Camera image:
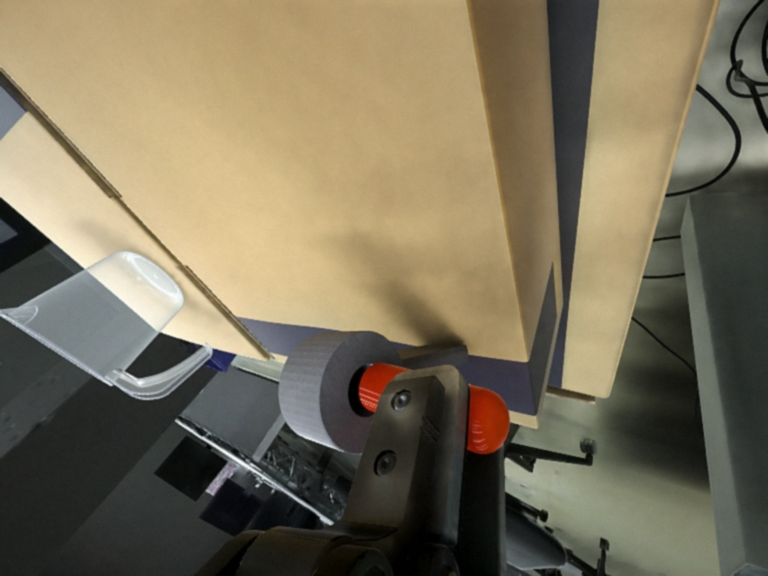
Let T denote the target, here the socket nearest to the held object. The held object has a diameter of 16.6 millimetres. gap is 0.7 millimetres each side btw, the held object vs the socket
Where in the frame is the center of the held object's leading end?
(376, 386)
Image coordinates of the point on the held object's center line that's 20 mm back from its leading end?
(418, 399)
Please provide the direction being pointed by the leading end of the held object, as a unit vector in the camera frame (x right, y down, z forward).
[-0.66, 0.01, 0.75]
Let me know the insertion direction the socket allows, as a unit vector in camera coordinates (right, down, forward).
[-0.72, 0.11, 0.69]
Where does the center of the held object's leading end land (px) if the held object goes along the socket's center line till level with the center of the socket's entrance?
(371, 385)
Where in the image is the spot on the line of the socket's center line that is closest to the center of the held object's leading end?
(373, 390)
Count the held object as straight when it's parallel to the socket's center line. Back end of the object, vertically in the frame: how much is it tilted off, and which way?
7°, down
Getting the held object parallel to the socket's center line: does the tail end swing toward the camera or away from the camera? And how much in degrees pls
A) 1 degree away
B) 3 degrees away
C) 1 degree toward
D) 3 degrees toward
B
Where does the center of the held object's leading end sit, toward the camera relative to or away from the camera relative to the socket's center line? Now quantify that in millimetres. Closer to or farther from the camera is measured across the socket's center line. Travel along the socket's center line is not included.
1.6 mm away
